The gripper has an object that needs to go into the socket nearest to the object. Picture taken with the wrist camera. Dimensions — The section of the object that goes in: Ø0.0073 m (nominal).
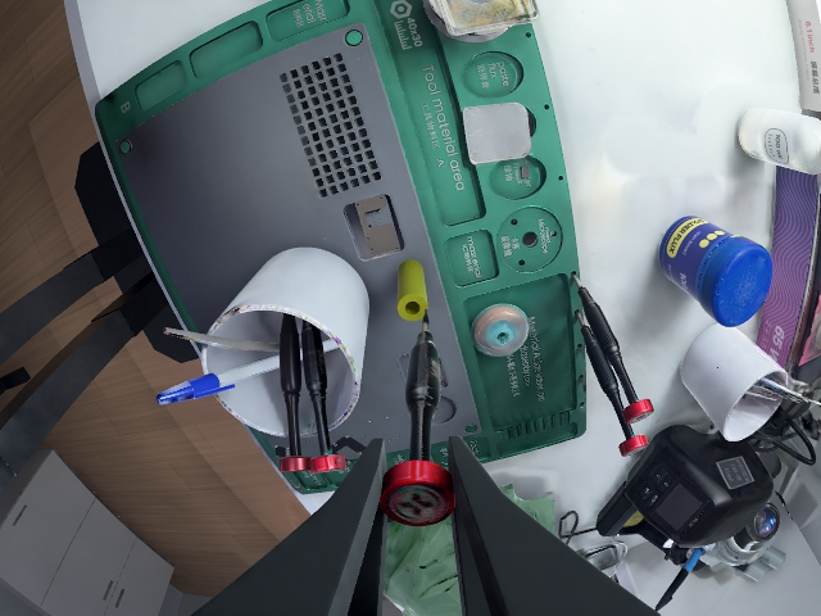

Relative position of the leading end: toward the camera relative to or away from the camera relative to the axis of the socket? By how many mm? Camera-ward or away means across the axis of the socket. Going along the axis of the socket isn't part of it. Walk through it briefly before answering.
Leading end at [426, 309], socket at [412, 308]
Gap along the axis ≈ 0.9 mm
Pushed straight in, it lands at [426, 308]
Its miss has a component of 1.4 px away from the camera
Scale that way ≈ 1.67 px/mm
Offset = 1.4 / 1.67 = 0.8 mm
Answer: 0.8 mm away
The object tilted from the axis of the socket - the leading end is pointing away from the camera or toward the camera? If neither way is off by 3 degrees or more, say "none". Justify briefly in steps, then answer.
Leading end at [426, 309]
50 mm back along its center line: [424, 353]
If it were straight, that would be at [432, 364]
The difference has a component of 10.6 px toward the camera
At about 1.96 px/mm, that's 10.6 / 1.96 = 5.4 mm
Its tail end leans asin(5.4 / 50) = 6° that way, so its leading end points away from the camera
Answer: away
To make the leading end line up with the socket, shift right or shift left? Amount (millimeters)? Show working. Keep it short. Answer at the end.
Leading end at [426, 309], socket at [412, 308]
Gap along the axis ≈ 0.9 mm
Pushed straight in, it lands at [426, 308]
Its miss has a component of 13.6 px right
Scale that way ≈ 1.88 px/mm
Offset = 13.6 / 1.88 = 7.2 mm
Answer: 7.2 mm left
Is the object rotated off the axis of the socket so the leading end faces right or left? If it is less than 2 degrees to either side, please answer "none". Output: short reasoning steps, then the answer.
Leading end at [426, 309]
50 mm back along its center line: [424, 353]
If it were straight, that would be at [432, 364]
The difference has a component of 7.4 px left
At about 2.4 px/mm, that's 7.4 / 2.4 = 3.1 mm
Its tail end leans asin(3.1 / 50) = 4° that way, so its leading end points right
Answer: right
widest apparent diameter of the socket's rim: 15 px
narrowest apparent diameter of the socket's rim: 13 px
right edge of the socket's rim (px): [420, 307]
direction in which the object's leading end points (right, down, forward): [0.05, -0.37, 0.93]
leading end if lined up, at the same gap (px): [412, 308]
